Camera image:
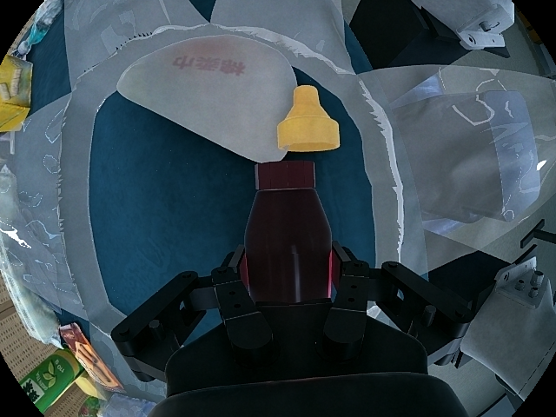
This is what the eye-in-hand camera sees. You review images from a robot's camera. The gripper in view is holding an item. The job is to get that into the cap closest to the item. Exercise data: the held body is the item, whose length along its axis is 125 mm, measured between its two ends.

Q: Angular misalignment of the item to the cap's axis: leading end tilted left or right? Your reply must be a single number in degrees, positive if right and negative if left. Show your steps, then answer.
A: Leading end at (284, 163)
50 mm back along its center line: (288, 242)
If it were straight, that would be at (287, 242)
The difference has a component of 0.7 px right
At about 1.55 px/mm, that's 0.7 / 1.55 = 0.5 mm
Its rear end leans asin(0.5 / 50) = 1° that way, so its leading end points left
Answer: -1
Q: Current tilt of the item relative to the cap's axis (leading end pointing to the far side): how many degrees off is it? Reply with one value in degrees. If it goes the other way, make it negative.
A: 1
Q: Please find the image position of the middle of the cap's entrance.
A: (309, 147)
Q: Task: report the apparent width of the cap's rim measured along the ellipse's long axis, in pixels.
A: 55 px
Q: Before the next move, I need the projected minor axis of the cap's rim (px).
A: 8 px
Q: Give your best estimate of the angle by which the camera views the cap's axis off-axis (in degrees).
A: 81°
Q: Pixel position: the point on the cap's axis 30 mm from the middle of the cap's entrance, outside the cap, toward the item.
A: (310, 190)
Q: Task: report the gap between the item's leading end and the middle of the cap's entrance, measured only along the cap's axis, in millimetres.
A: 12.1 mm
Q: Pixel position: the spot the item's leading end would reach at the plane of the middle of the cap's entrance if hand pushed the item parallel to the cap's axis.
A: (283, 144)
